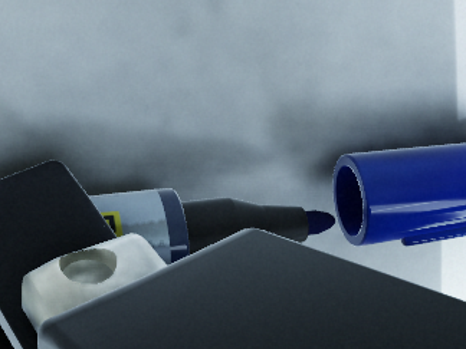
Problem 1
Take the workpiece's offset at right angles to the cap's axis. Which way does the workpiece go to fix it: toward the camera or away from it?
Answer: Toward the camera, 1.9 mm.

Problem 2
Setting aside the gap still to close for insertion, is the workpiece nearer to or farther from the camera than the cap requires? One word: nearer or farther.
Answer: farther

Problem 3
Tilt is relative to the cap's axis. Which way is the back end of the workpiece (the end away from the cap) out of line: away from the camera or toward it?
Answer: Toward it

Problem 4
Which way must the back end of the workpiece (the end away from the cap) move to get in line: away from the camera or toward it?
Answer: Away from the camera

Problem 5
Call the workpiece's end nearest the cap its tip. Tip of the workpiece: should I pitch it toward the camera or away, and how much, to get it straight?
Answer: Toward, 5°

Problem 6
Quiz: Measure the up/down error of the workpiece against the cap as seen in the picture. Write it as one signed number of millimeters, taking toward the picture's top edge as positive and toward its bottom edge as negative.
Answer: -3.2 mm

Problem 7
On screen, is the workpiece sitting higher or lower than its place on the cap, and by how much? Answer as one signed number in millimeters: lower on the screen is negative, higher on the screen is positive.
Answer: -3.2 mm
